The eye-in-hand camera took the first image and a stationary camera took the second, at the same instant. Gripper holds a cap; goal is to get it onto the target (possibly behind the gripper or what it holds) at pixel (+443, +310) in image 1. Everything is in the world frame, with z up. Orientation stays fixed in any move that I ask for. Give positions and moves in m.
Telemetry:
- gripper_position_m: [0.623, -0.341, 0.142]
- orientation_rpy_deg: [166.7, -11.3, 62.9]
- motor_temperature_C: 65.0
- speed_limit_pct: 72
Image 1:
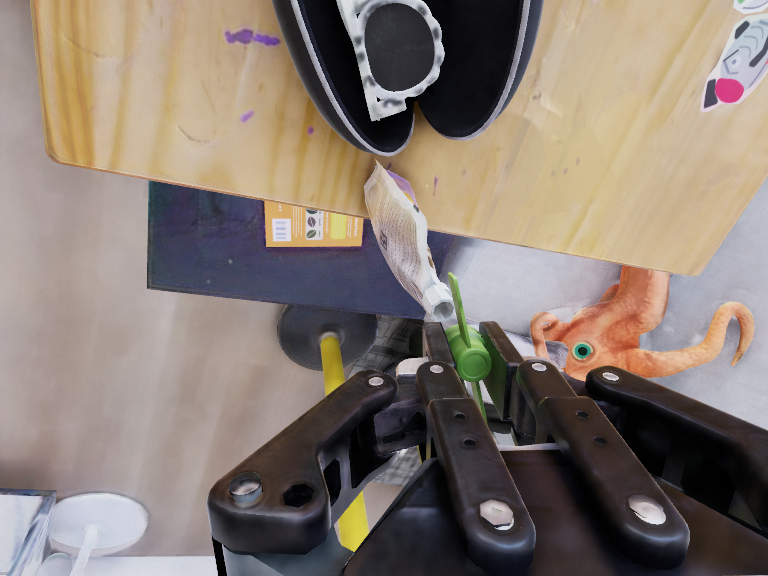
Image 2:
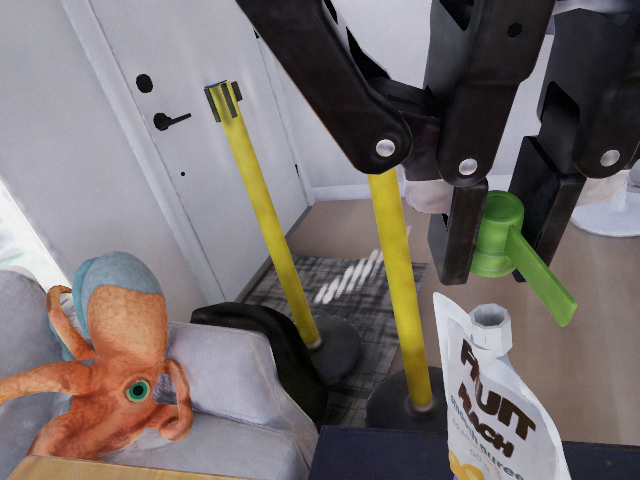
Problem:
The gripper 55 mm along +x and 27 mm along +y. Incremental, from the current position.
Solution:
[0.055, 0.027, 0.000]

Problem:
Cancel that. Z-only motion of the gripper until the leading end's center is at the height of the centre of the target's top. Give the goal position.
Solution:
[0.623, -0.341, 0.119]
